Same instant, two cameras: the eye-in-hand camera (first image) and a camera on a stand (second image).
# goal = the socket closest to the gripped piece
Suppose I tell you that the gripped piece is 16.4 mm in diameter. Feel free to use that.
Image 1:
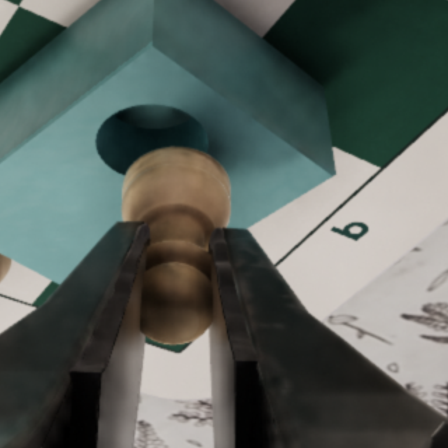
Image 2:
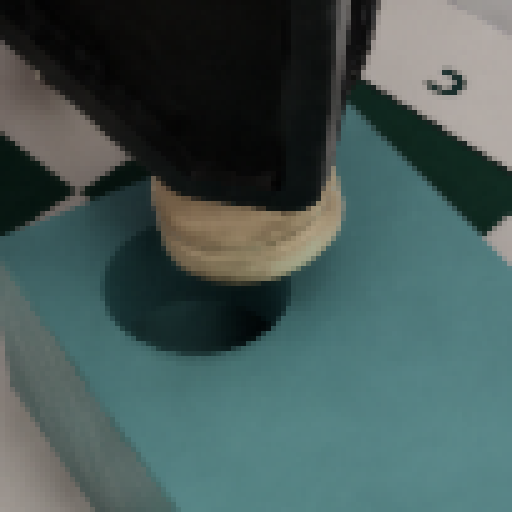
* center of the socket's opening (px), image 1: (152, 144)
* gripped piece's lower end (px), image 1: (176, 188)
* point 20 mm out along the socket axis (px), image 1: (148, 250)
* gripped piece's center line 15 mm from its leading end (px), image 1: (174, 257)
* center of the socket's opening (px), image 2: (197, 283)
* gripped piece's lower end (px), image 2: (252, 221)
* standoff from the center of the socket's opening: 5.3 mm
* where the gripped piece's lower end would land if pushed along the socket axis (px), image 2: (252, 262)
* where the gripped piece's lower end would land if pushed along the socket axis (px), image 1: (176, 162)
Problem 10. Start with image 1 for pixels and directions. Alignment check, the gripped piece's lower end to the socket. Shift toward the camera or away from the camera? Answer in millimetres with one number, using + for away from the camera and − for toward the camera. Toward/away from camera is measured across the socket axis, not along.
-4.1
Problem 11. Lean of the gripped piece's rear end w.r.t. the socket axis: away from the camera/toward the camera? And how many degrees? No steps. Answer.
10° toward
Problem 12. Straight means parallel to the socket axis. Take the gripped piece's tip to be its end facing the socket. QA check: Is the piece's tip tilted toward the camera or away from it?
The tip is tilted 10° away from the camera.
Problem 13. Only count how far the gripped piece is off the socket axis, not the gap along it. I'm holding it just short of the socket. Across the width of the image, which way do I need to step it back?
To the left.
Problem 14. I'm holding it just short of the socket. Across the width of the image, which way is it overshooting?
To the right.
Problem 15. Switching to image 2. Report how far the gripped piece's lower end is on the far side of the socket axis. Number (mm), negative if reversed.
2.5
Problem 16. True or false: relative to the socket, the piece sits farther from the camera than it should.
True
